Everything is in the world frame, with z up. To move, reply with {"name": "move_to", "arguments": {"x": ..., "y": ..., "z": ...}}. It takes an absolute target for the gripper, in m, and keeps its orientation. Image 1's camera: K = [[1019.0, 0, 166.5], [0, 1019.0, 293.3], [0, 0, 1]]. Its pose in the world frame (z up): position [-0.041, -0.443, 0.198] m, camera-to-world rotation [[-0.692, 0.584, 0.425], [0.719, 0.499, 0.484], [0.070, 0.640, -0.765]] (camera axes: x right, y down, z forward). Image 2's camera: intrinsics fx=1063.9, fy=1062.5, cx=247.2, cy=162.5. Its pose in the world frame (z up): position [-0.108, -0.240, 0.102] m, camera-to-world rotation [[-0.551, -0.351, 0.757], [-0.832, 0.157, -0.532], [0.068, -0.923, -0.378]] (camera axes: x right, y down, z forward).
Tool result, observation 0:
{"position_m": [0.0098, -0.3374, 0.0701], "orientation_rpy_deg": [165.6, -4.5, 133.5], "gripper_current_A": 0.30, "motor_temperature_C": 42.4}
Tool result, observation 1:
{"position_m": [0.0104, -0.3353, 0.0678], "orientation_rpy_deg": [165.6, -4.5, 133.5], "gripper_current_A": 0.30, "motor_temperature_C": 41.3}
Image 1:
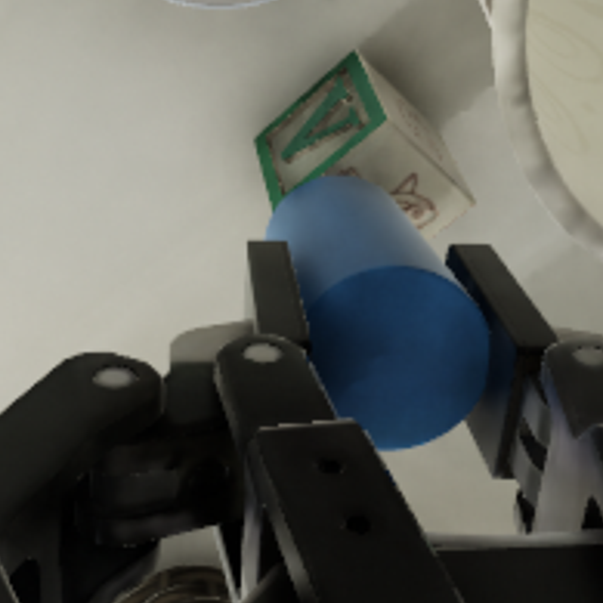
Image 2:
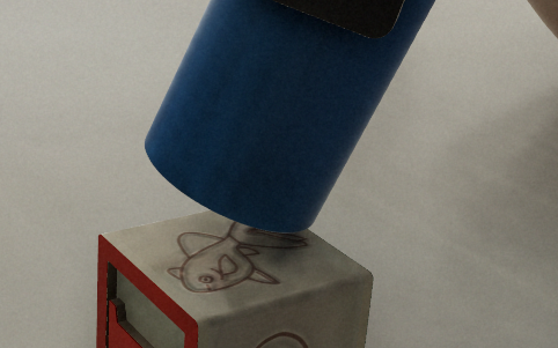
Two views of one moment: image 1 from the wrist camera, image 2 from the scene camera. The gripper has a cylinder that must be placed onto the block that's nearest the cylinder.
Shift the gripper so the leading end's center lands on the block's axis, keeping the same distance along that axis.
{"name": "move_to", "arguments": {"x": 0.0016, "y": -0.3308, "z": 0.0678}}

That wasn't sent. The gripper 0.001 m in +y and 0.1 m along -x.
{"name": "move_to", "arguments": {"x": -0.0896, "y": -0.3343, "z": 0.0678}}
